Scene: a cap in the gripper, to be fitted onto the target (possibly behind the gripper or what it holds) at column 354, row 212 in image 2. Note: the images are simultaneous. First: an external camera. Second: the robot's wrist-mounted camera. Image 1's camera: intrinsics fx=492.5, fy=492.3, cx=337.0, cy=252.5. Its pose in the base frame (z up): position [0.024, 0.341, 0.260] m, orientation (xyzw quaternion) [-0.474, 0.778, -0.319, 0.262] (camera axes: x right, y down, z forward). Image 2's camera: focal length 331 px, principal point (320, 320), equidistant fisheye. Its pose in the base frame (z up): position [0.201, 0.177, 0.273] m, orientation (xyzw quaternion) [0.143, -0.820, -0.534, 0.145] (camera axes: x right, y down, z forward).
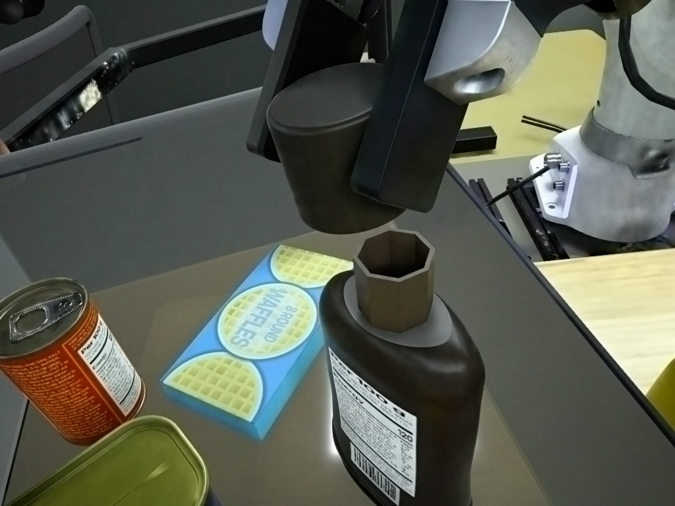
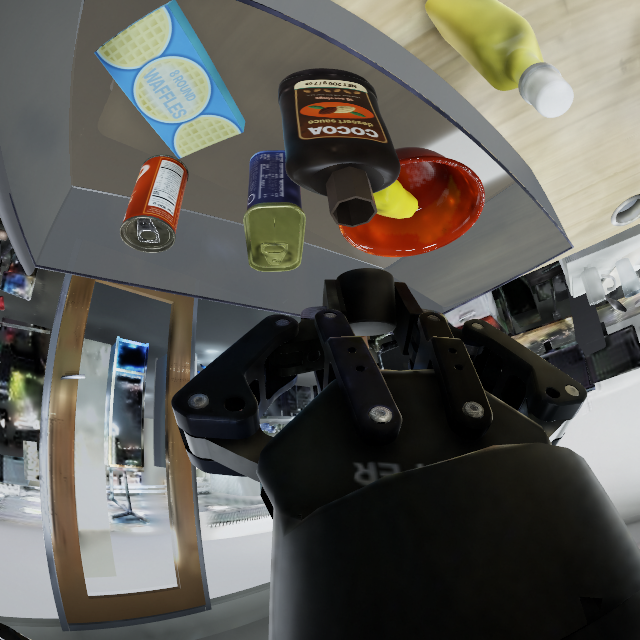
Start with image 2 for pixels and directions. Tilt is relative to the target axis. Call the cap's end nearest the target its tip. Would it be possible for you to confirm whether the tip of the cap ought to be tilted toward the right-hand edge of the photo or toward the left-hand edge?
It ought to be tilted toward the left-hand edge.
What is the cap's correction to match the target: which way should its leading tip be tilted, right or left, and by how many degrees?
Left, 7 degrees
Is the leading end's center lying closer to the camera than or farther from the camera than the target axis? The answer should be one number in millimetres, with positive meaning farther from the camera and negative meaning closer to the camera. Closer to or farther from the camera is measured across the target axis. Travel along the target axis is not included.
16.0
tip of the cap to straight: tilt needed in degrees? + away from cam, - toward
+5°
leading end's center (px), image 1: (357, 193)
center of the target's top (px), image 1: (393, 253)
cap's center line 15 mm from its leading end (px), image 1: (343, 140)
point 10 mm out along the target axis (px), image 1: (392, 227)
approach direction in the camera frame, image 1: [0.10, 0.74, 0.66]
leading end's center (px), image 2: (364, 280)
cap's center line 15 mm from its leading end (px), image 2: (365, 307)
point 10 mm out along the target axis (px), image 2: (356, 227)
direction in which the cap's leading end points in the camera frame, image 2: [0.01, -0.96, 0.28]
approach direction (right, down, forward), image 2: [-0.09, -0.92, 0.39]
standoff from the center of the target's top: 32.4 mm
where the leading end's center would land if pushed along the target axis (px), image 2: (355, 230)
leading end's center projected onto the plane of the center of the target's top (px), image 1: (366, 286)
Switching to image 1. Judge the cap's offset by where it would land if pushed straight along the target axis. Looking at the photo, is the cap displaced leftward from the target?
Yes
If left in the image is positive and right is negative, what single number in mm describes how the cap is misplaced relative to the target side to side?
+8.6 mm
